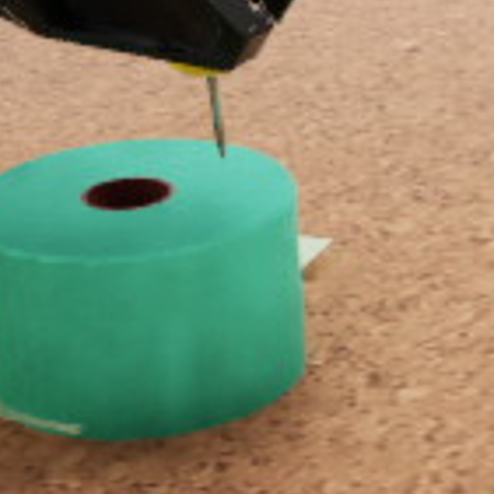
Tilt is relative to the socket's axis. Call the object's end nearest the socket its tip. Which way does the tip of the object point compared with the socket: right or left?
Right
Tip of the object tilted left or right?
Right
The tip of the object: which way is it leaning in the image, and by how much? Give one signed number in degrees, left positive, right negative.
-3°
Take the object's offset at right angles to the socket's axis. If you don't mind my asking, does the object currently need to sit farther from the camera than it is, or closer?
farther
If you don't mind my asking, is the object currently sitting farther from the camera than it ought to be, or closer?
closer
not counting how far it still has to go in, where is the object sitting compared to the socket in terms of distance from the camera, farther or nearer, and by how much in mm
nearer, 2 mm
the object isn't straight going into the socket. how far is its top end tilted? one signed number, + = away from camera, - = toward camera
-10°
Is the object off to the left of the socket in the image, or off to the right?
It's off to the right.
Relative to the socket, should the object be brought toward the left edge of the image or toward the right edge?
It should be brought toward the left edge.
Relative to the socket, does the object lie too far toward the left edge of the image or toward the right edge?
It lies too far toward the right edge.
